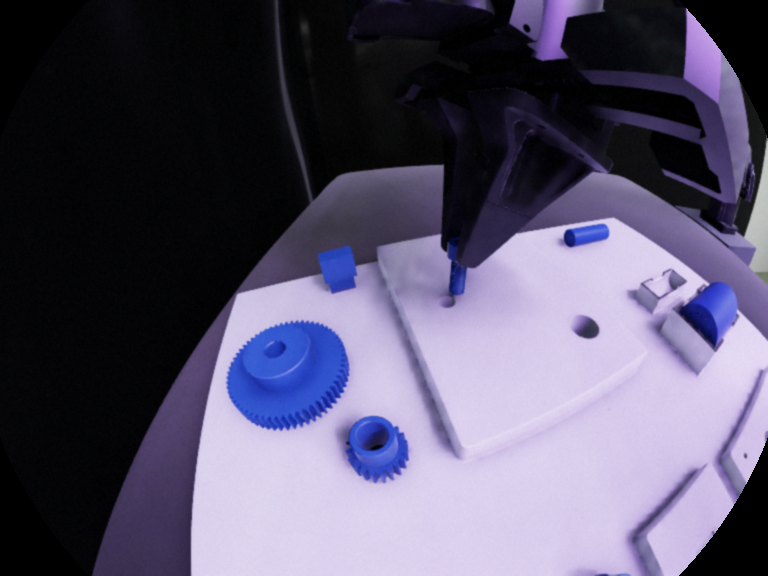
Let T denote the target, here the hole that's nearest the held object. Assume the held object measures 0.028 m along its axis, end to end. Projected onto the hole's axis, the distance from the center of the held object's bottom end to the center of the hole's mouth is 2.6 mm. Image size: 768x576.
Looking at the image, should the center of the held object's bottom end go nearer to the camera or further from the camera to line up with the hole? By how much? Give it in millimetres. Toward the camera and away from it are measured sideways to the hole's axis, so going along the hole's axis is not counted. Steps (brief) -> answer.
Lower end at (456, 291), hole at (446, 301)
Gap along the axis ≈ 2.6 mm
Pushed straight in, it lands at (456, 295)
Its miss has a component of 7.1 px further from the camera
Scale that way ≈ 1.2 px/mm
Offset = 7.1 / 1.2 = 5.9 mm
Final answer: nearer, 5.9 mm
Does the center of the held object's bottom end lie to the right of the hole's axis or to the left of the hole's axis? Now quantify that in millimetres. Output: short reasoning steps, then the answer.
Lower end at (456, 291), hole at (446, 301)
Gap along the axis ≈ 2.6 mm
Pushed straight in, it lands at (456, 295)
Its miss has a component of 9.3 px to the right
Scale that way ≈ 1.9 px/mm
Offset = 9.3 / 1.9 = 4.9 mm
Final answer: right, 4.9 mm
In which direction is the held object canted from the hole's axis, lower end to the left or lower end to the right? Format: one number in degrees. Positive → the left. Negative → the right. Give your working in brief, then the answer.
Lower end at (456, 291)
10 mm back along its center line: (458, 274)
If it were straight, that would be at (457, 275)
The difference has a component of 0.8 px to the right
At about 1.97 px/mm, that's 0.8 / 1.97 = 0.4 mm
Its top leans asin(0.4 / 10) = 2° that way, so its lower end points to the left
Final answer: +2
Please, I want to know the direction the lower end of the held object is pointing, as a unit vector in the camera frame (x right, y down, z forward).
[0.07, 0.83, 0.56]
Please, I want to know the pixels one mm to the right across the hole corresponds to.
1.9
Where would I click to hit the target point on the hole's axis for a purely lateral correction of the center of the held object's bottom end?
(446, 297)
